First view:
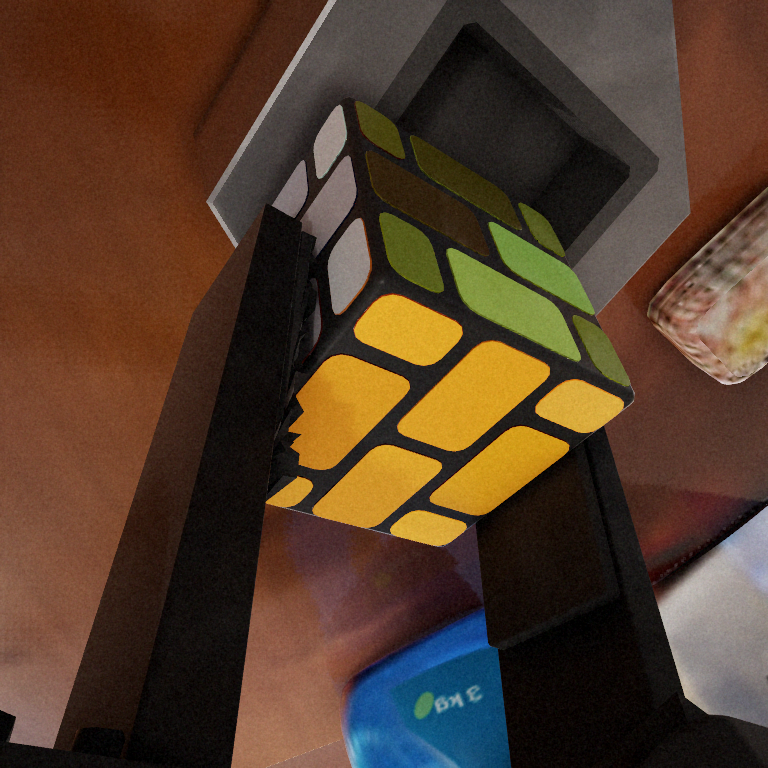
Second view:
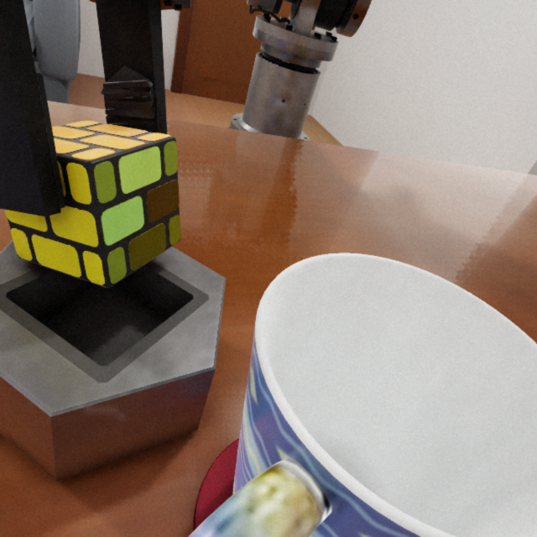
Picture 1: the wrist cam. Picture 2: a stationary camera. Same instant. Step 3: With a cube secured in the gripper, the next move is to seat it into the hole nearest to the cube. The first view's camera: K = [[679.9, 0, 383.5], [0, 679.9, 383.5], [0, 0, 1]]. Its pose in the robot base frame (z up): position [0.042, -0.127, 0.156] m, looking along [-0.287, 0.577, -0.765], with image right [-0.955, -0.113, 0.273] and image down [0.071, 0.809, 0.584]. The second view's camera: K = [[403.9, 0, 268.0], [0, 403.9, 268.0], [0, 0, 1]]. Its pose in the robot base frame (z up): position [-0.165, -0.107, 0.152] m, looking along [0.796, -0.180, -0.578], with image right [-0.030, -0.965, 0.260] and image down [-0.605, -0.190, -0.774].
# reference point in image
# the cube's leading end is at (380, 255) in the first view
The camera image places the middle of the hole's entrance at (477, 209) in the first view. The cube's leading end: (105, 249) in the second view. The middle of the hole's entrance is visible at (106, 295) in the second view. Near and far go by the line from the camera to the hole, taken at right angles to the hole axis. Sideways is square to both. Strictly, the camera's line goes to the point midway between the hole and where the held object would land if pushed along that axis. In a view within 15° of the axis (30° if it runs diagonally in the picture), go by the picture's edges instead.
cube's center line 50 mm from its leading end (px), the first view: (418, 434)
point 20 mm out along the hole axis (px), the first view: (513, 246)
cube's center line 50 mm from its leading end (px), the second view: (88, 143)
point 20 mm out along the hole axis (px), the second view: (108, 260)
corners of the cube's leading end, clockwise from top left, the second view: (15, 258), (102, 218), (183, 241), (109, 290)
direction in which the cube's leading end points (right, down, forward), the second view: [-0.07, 0.86, 0.50]
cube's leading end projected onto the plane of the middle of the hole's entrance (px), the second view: (104, 260)
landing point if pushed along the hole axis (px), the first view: (372, 241)
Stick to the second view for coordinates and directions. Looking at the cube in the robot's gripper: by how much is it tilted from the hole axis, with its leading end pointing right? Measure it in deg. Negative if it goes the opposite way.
9
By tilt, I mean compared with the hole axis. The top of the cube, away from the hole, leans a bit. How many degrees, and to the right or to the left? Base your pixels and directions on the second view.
9° to the left
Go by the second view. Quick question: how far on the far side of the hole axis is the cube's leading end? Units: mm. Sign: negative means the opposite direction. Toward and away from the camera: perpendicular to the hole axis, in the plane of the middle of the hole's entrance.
25
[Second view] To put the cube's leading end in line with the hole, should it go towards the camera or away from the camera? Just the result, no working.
towards
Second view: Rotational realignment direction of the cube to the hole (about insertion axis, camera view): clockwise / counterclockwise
clockwise
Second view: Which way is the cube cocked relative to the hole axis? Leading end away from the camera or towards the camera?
towards
